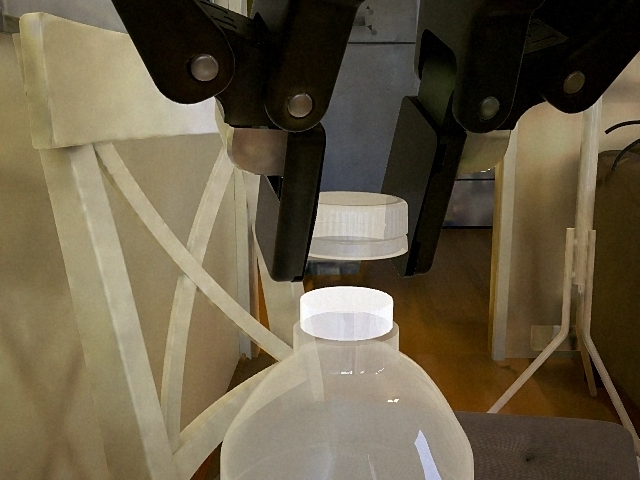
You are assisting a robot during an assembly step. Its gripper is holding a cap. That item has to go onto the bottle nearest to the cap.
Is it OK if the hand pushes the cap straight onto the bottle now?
Yes. It's lined up and straight, so slide it straight on.
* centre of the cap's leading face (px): [347, 247]
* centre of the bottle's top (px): [346, 298]
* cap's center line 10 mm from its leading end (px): [349, 204]
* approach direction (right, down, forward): [0.00, 0.98, 0.21]
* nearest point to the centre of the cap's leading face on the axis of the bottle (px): [346, 246]
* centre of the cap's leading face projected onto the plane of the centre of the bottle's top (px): [347, 298]
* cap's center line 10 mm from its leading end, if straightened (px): [348, 204]
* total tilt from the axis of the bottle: 1.4°
